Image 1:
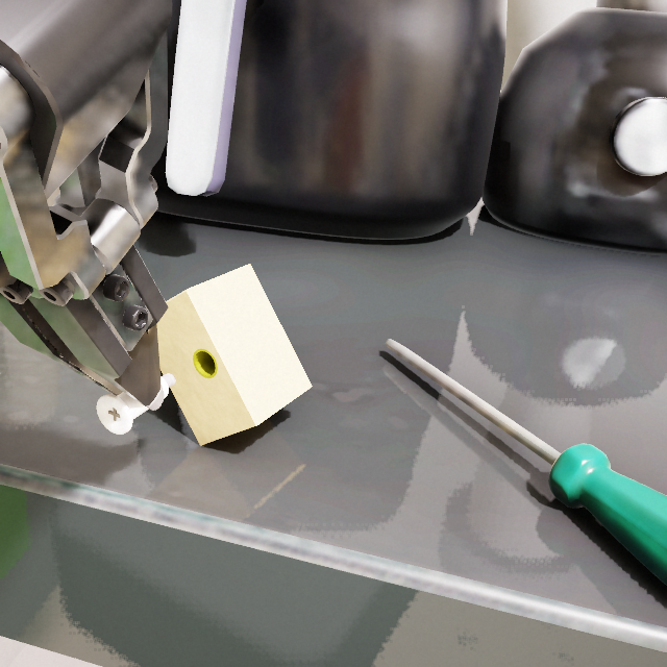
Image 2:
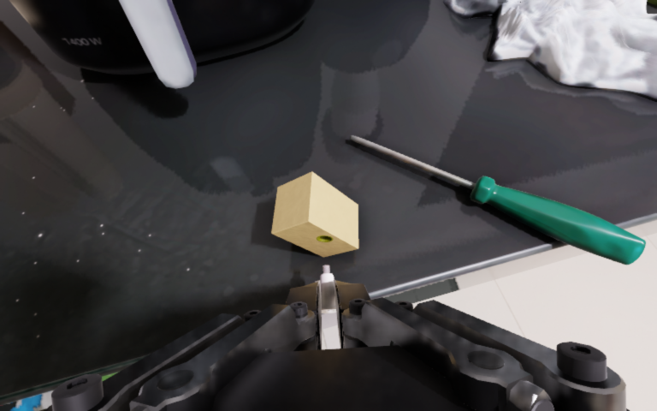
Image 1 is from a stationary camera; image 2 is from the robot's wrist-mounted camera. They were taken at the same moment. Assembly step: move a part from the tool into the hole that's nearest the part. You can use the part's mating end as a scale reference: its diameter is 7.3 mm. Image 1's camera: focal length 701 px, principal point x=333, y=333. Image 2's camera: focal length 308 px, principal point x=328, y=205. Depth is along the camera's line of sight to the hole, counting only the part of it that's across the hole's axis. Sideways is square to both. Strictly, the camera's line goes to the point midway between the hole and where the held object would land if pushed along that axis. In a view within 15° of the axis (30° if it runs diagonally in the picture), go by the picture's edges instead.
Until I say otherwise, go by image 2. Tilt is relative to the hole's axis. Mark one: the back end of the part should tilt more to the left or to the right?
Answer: left
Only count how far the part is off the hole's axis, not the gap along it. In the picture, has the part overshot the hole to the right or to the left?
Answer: It has overshot to the right.
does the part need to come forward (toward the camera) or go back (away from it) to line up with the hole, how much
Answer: back, 3 mm
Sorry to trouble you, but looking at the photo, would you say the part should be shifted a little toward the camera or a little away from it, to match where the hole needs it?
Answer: away
